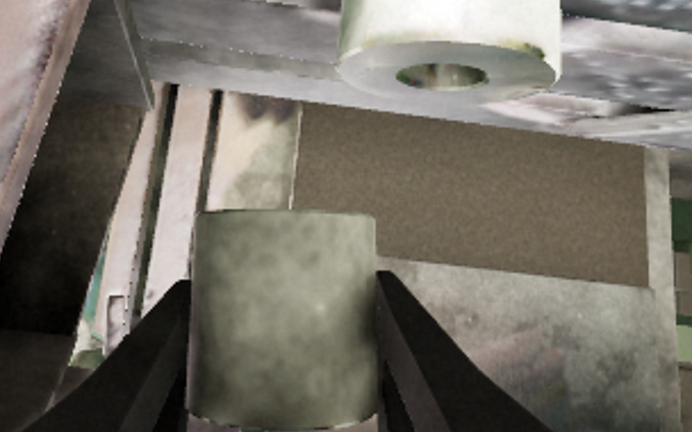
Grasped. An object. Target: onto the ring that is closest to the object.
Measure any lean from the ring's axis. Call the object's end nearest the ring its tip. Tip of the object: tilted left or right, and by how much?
Left by 6°
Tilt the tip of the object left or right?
Right
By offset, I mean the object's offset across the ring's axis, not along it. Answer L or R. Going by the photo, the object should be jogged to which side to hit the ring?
R
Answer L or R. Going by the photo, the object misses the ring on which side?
L
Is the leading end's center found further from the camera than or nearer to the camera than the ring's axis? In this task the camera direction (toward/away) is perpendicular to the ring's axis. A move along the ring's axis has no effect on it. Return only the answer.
further
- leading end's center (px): [284, 215]
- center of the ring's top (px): [442, 78]
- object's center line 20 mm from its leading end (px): [283, 327]
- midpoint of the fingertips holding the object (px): [283, 301]
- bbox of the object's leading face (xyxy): [195, 208, 374, 221]
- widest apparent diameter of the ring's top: 224 px
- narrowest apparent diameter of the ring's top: 66 px
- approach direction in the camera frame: [0.11, -0.96, 0.25]
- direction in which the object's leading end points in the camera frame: [0.02, -0.96, 0.26]
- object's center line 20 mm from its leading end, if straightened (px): [272, 326]
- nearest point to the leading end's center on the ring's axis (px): [434, 230]
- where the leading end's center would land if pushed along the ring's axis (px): [300, 74]
